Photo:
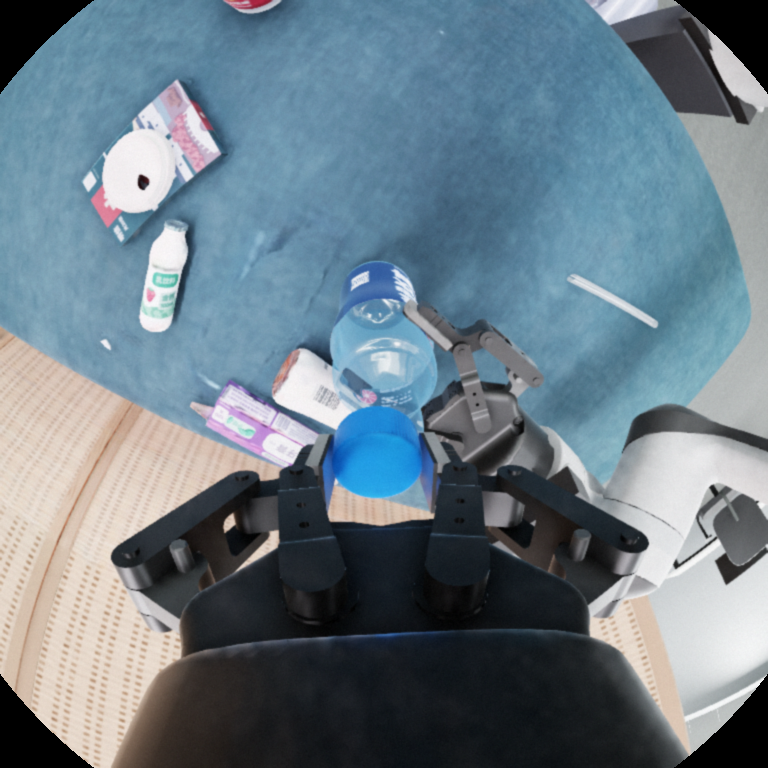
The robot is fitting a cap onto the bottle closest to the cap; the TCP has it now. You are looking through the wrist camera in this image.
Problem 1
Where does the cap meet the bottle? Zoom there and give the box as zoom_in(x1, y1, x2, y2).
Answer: zoom_in(290, 360, 480, 550)
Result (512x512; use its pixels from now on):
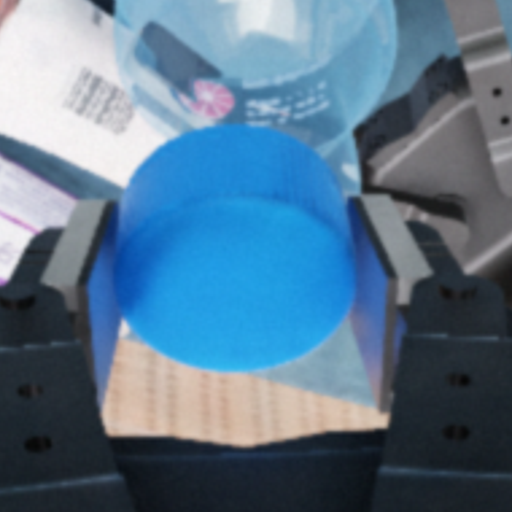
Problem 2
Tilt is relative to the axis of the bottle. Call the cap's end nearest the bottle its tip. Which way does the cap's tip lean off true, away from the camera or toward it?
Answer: Away
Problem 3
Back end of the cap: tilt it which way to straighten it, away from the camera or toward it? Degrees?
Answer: Away from the camera, 9°
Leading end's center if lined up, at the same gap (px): (273, 217)
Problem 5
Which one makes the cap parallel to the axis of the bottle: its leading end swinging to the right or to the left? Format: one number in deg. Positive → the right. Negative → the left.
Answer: -1
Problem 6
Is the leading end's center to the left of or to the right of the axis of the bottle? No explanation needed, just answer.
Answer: Left
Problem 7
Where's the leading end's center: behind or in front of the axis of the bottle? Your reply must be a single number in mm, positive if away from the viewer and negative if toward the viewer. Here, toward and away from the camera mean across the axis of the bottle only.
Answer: -1
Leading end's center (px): (233, 218)
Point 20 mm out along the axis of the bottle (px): (279, 279)
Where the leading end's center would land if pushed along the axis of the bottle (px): (232, 196)
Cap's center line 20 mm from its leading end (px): (235, 293)
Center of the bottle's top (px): (271, 195)
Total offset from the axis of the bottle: 7 mm
